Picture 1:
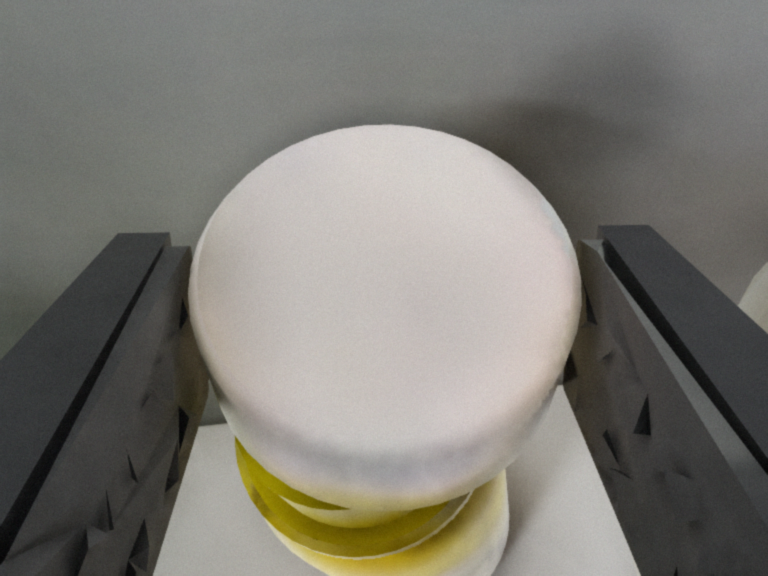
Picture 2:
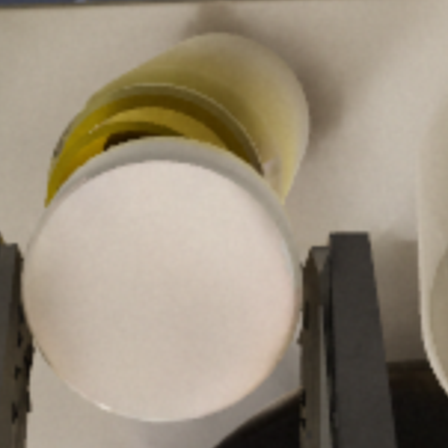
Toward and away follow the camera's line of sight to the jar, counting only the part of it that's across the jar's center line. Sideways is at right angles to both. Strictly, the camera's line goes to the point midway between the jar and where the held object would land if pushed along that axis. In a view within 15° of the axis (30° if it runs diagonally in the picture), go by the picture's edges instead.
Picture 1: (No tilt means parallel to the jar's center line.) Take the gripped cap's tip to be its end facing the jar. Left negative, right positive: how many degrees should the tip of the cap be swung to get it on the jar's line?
10°
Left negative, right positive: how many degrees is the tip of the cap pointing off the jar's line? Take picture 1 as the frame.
-10°
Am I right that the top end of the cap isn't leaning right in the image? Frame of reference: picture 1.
No
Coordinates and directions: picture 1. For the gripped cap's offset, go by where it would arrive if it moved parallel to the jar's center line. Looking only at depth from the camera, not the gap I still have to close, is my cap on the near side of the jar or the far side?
It's on the near side.
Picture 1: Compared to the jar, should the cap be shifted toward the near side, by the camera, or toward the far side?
Toward the far side, 5 mm.
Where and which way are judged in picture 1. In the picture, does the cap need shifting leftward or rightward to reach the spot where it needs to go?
It needs shifting leftward.
